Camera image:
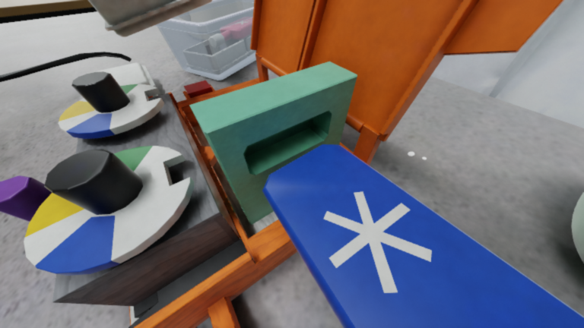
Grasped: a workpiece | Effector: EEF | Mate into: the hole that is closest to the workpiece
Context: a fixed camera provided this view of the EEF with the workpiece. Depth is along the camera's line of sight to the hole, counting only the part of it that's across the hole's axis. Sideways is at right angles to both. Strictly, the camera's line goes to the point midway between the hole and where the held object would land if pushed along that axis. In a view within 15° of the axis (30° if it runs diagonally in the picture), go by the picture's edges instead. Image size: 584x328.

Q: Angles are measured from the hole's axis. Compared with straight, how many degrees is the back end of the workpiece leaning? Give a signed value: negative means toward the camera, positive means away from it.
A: -9.5°

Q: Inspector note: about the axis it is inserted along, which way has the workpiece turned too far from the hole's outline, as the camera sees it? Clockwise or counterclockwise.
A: counterclockwise

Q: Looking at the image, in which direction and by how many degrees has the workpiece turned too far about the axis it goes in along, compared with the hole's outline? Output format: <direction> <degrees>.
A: counterclockwise 6.8

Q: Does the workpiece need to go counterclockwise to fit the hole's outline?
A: No

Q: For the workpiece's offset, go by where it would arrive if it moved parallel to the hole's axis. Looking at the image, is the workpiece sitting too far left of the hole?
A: Yes

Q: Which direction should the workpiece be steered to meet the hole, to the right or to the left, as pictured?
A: It should be steered to the right.

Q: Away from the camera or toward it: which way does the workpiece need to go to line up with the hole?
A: toward

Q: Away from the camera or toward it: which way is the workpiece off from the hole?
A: away
